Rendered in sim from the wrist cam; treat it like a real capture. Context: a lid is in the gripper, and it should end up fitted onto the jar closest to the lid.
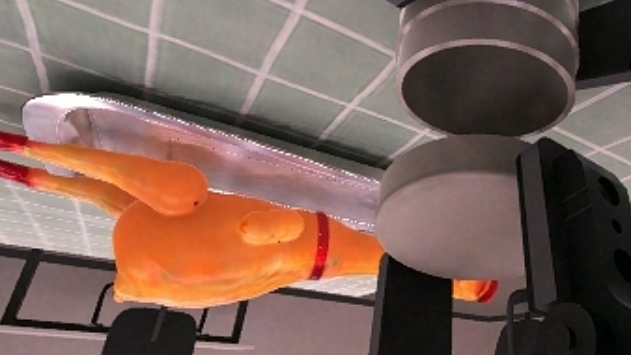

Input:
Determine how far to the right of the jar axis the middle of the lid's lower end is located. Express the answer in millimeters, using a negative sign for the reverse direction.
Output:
-0.1
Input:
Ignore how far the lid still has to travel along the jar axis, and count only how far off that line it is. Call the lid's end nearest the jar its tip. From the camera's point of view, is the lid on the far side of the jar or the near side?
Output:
The far side
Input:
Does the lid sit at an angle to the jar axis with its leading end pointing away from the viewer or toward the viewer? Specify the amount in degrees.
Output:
away, 14°
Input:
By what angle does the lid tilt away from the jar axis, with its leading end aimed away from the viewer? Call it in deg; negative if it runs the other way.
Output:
14
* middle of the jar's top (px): (484, 99)
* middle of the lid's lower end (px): (478, 200)
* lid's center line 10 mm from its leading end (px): (478, 232)
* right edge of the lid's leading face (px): (575, 202)
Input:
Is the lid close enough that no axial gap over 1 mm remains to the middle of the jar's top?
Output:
no
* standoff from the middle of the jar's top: 21.5 mm
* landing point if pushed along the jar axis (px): (482, 131)
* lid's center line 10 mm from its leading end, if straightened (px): (476, 236)
